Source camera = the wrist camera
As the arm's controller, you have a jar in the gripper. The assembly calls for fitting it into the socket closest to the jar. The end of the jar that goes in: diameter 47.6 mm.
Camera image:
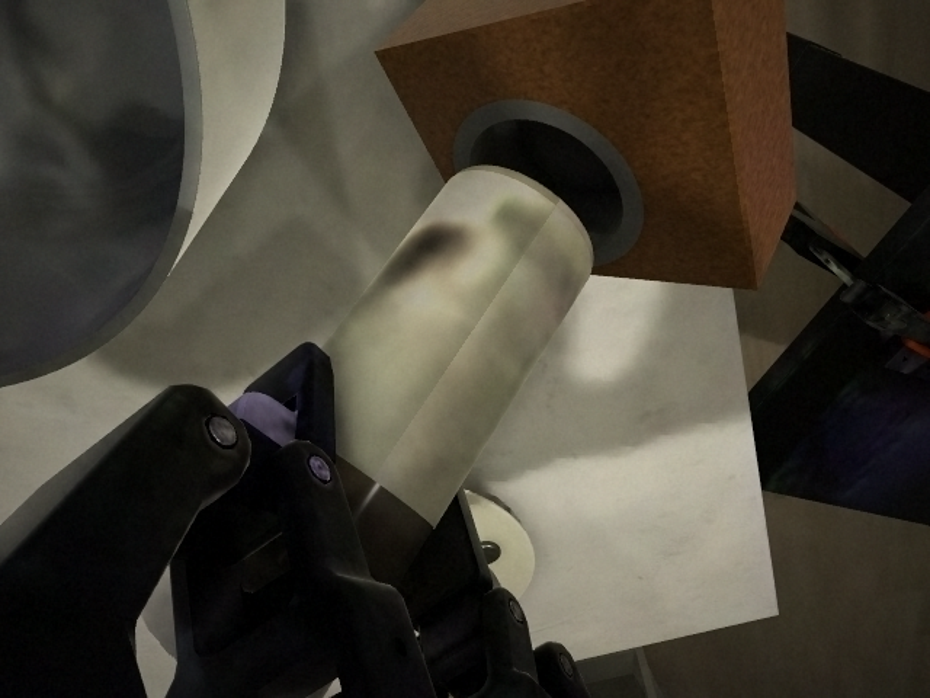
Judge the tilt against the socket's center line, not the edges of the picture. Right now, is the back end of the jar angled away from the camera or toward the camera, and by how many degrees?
Away from the camera, 5 degrees
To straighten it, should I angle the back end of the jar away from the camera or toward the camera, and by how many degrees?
Toward the camera, 5 degrees
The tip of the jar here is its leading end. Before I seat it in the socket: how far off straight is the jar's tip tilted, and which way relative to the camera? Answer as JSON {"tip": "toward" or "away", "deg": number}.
{"tip": "toward", "deg": 5}
